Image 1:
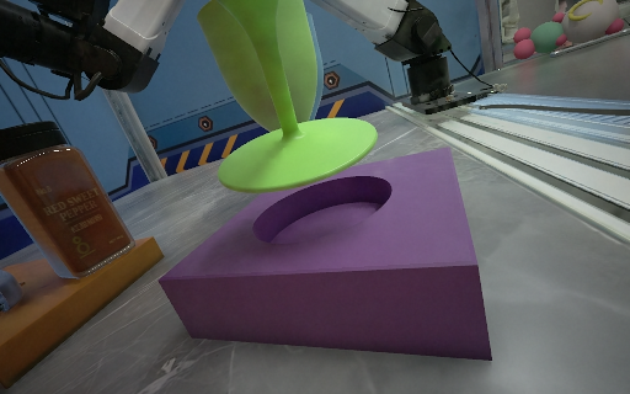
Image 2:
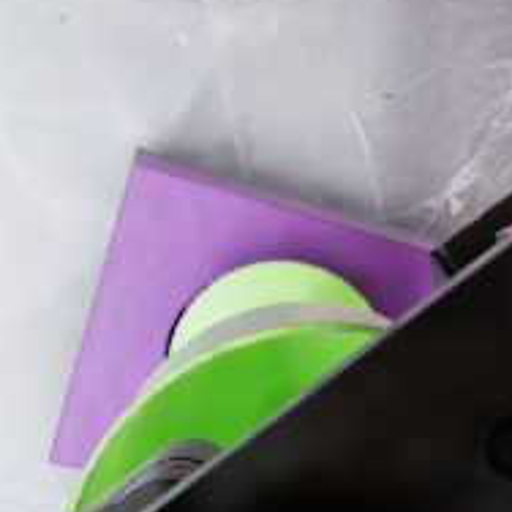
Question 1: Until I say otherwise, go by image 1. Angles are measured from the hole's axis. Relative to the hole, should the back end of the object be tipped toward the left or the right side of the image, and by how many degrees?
Toward the left side, 3 degrees
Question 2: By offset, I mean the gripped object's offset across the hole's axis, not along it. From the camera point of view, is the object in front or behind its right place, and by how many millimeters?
In front, 9 mm
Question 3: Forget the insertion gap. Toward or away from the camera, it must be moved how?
Away from the camera
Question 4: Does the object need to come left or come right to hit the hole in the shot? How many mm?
Right, 3 mm
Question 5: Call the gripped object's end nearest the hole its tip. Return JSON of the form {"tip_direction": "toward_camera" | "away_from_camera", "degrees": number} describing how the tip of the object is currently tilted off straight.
{"tip_direction": "away_from_camera", "degrees": 11}
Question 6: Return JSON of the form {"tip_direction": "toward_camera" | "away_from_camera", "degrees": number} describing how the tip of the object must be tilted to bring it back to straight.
{"tip_direction": "toward_camera", "degrees": 11}
